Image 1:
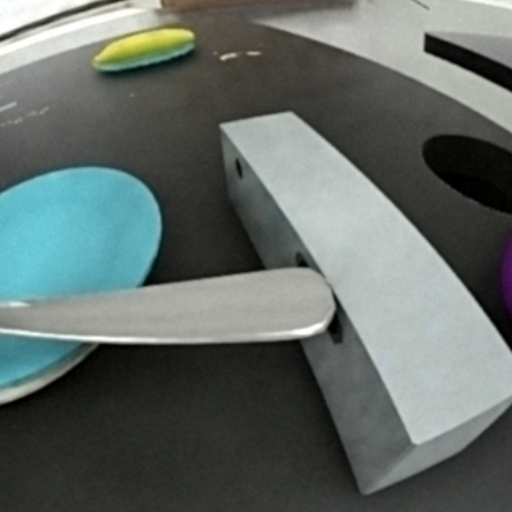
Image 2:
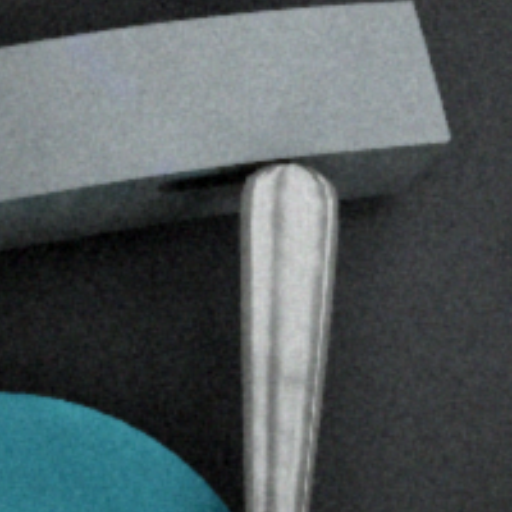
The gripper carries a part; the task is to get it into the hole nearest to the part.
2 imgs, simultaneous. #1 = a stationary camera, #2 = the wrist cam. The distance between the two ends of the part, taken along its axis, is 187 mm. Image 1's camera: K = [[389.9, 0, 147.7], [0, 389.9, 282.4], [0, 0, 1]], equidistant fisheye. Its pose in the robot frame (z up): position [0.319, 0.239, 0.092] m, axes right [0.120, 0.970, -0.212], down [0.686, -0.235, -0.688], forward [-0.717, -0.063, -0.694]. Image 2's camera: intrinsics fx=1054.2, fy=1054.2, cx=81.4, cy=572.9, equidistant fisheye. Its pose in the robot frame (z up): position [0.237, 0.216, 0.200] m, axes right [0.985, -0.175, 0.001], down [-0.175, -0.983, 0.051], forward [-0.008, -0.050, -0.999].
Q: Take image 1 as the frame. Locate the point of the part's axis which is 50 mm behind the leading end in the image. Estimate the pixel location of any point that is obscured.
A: (66, 321)
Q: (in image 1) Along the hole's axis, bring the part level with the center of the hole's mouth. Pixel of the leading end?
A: (341, 293)
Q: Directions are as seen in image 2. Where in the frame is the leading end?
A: (291, 165)
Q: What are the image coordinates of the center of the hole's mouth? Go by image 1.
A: (317, 295)
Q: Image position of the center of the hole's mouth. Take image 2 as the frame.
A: (229, 178)
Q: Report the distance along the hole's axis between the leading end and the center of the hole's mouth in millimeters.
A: 2 mm
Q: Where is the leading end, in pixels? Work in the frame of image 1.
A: (331, 296)
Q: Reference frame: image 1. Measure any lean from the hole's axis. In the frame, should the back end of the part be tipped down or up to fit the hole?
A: down
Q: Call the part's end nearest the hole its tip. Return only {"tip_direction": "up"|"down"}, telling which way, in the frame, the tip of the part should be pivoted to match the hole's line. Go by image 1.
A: {"tip_direction": "up"}
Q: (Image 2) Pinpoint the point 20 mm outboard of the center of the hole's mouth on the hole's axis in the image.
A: (252, 292)
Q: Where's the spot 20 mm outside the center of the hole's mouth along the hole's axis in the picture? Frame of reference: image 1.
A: (225, 319)
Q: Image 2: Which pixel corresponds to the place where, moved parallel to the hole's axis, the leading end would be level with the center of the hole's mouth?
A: (288, 153)
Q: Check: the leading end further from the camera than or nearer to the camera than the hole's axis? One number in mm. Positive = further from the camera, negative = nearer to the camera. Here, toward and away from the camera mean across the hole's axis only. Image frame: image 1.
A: -13
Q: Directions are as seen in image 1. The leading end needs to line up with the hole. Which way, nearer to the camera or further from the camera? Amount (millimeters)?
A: further, 13 mm
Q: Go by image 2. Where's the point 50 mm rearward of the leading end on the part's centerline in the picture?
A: (278, 476)
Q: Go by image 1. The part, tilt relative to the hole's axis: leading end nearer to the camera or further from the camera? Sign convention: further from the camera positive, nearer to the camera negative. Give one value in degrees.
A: -10.4
